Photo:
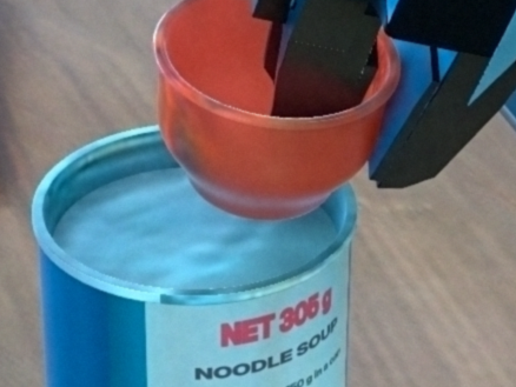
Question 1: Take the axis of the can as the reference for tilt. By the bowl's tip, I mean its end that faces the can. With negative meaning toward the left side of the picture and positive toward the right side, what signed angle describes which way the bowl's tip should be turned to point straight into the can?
+6°

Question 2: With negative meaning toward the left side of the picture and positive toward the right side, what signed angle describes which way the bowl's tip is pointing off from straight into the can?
-6°

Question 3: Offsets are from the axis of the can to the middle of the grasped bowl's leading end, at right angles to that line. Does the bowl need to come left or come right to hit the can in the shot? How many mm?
Left, 12.6 mm

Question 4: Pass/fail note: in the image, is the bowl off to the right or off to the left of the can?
Off to the right

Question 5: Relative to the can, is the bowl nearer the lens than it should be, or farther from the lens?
Farther

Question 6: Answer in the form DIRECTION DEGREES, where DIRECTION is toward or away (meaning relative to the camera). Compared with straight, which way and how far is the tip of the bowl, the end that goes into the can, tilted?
away 7
